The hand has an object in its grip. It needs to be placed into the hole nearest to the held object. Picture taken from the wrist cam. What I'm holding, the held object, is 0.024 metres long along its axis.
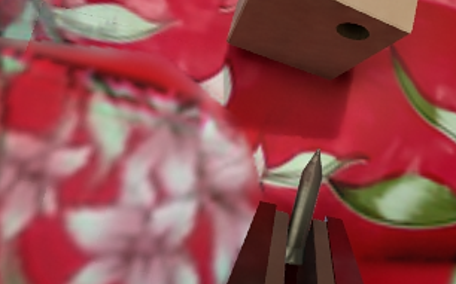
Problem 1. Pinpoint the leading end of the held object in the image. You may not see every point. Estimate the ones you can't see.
(318,149)
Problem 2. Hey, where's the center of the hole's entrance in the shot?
(352,31)
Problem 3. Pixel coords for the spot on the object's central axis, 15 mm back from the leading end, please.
(301,216)
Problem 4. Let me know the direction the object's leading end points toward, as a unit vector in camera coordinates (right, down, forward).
[0.25, -0.97, -0.05]
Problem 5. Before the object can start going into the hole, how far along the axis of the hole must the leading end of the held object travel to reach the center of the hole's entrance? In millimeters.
27.6 mm
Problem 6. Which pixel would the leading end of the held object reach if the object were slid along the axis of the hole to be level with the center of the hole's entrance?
(345,30)
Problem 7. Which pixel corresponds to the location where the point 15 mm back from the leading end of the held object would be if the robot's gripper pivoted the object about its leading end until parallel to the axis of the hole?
(303,219)
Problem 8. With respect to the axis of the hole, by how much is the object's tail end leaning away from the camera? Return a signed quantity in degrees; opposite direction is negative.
12.7
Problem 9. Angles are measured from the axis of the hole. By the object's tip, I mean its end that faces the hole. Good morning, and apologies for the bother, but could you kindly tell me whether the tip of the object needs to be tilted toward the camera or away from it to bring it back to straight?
Away
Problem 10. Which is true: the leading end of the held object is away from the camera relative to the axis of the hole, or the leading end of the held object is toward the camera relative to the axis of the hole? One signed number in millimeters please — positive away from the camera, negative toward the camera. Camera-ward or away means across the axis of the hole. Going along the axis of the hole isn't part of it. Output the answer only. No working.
0.4
